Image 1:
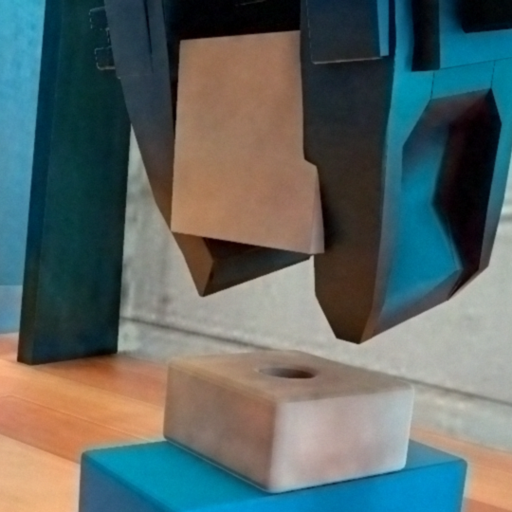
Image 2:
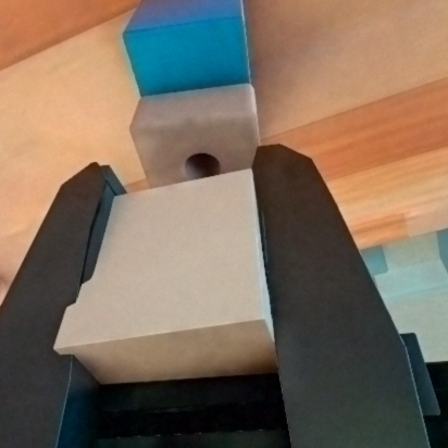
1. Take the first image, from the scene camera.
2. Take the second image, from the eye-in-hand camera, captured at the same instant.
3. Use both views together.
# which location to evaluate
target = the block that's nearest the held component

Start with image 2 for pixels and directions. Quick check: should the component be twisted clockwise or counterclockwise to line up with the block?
clockwise
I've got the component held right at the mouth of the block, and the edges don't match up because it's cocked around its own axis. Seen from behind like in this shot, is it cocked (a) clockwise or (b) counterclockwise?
b
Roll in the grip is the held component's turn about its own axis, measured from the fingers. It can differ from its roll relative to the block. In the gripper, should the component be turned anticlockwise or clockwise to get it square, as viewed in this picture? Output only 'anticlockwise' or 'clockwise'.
clockwise
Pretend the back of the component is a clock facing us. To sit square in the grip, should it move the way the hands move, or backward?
It should move the way the hands move, 6°.
